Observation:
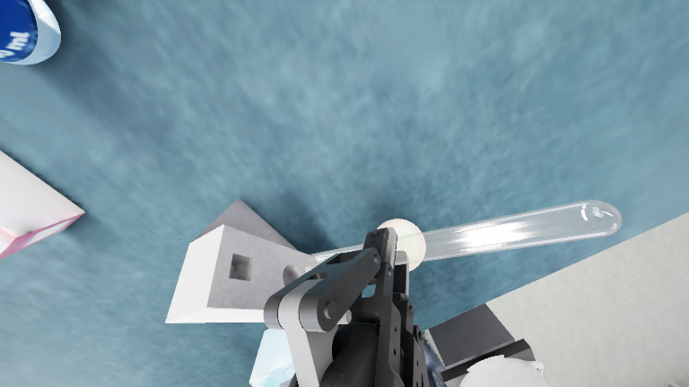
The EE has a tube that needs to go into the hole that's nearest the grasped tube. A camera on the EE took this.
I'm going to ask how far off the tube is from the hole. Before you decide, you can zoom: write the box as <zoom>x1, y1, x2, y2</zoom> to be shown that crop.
<zoom>250, 230, 350, 330</zoom>
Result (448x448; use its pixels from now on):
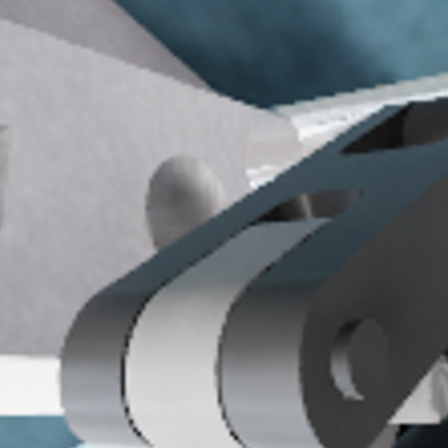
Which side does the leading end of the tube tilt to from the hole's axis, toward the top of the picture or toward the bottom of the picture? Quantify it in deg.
up, 8°
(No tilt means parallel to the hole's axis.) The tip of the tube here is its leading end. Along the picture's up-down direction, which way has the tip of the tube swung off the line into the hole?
Upward
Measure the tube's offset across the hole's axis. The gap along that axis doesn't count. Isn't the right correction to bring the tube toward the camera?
Yes
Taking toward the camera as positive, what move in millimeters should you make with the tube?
13 mm
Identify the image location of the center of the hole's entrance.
[190, 215]
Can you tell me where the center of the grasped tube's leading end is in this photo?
[275, 158]
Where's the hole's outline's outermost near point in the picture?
[148, 231]
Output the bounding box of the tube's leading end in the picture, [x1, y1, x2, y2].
[243, 108, 305, 209]
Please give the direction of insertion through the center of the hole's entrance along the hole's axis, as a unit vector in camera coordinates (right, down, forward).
[-0.84, 0.41, 0.35]
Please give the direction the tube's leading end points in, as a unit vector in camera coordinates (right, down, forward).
[-0.86, 0.28, 0.43]
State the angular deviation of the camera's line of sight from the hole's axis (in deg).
49°
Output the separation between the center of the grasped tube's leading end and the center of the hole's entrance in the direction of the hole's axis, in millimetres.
14 mm
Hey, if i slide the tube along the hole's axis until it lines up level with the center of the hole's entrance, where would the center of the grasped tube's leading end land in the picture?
[223, 177]
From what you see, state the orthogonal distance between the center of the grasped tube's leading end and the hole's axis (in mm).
14 mm
